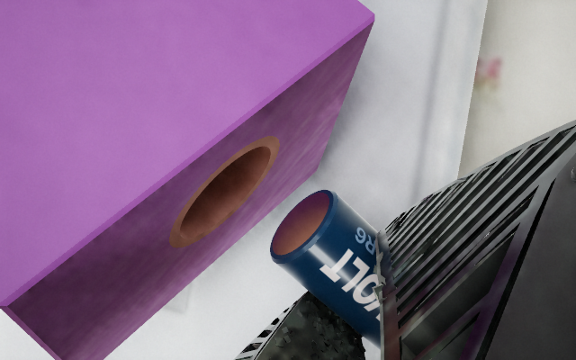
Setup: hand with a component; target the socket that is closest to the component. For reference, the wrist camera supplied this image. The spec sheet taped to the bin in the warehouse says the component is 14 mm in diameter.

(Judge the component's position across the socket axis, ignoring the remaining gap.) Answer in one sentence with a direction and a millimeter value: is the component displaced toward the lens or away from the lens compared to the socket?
It is displaced 3 mm away from the lens.

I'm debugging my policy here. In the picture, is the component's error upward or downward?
Upward

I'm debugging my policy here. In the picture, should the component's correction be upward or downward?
Downward

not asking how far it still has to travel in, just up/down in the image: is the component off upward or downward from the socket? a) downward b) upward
b

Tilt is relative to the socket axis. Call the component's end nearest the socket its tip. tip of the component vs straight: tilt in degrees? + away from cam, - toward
-32.8°
